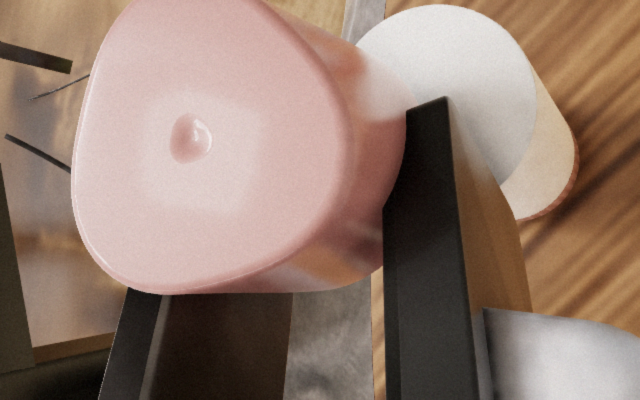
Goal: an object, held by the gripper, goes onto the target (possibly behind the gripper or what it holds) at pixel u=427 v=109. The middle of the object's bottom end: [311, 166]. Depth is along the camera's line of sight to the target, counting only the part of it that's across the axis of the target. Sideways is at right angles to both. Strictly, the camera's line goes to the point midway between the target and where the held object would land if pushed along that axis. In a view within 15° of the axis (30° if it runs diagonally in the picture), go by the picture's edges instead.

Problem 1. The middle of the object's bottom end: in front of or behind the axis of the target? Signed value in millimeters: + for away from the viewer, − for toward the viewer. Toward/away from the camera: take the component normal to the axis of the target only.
5.7

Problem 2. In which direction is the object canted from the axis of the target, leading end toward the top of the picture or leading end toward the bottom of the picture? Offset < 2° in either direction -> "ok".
ok

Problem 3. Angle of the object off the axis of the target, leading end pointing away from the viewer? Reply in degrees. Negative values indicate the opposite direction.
-1

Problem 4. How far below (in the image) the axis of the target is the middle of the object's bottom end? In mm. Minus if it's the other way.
10.9

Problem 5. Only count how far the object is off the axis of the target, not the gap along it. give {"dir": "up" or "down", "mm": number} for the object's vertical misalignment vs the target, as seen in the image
{"dir": "down", "mm": 10.9}
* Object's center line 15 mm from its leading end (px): [246, 151]
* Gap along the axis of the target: 15.6 mm
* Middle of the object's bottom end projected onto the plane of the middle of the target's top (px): [358, 175]
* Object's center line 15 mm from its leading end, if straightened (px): [247, 153]
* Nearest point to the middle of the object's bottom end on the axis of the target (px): [390, 88]
